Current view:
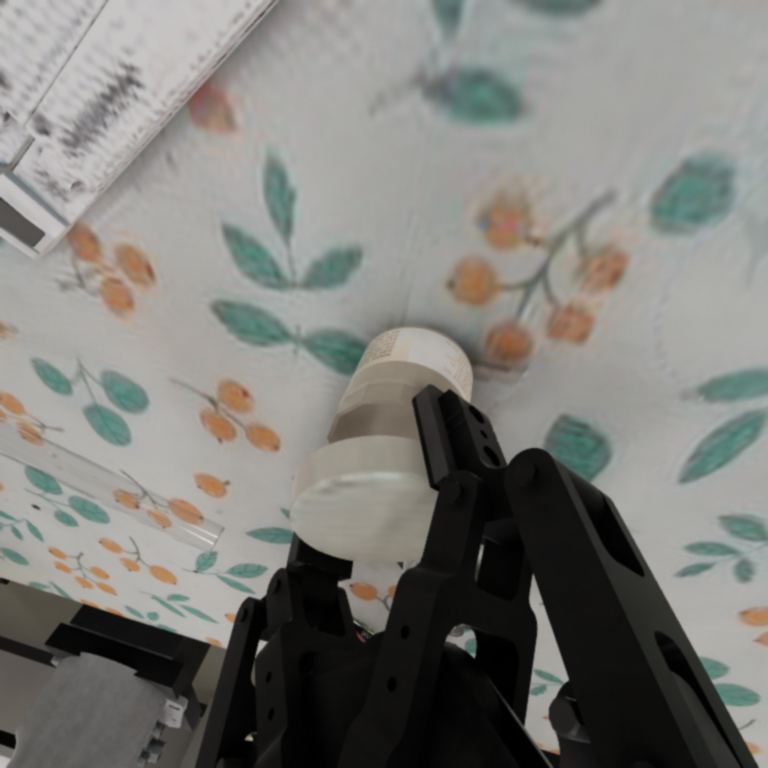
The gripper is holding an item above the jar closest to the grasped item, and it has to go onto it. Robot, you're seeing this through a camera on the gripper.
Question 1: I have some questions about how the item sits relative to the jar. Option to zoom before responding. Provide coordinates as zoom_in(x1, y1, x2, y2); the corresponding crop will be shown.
zoom_in(200, 310, 500, 610)
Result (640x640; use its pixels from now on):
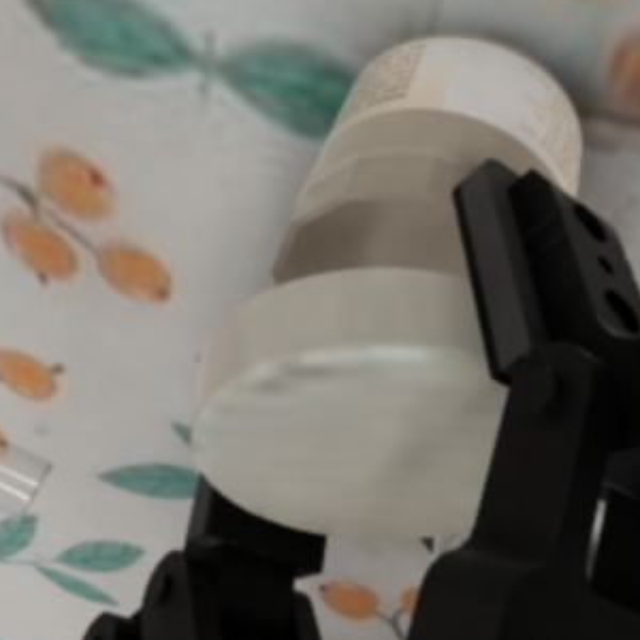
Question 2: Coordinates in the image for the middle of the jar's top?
(411, 303)
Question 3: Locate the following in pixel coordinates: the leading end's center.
(384, 381)
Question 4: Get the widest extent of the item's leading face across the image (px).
367
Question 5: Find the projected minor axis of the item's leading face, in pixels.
201
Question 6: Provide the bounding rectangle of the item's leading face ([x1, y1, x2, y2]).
[200, 266, 567, 468]
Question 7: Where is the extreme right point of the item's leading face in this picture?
(560, 397)
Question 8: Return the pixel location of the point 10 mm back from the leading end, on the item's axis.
(383, 441)
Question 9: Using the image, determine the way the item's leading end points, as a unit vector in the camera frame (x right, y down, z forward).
[0.00, -0.70, 0.71]
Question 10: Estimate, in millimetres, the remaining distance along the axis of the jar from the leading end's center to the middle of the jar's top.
18.2 mm
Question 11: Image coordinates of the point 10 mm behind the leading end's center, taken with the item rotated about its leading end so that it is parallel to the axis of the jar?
(368, 435)
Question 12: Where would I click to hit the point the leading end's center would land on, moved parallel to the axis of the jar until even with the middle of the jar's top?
(410, 295)
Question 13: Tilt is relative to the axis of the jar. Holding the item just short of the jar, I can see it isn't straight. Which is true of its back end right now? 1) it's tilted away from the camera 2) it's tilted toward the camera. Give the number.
1
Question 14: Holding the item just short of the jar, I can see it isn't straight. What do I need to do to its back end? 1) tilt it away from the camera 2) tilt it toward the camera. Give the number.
2
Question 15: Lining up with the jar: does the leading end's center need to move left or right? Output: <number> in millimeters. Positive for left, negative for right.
-0.5
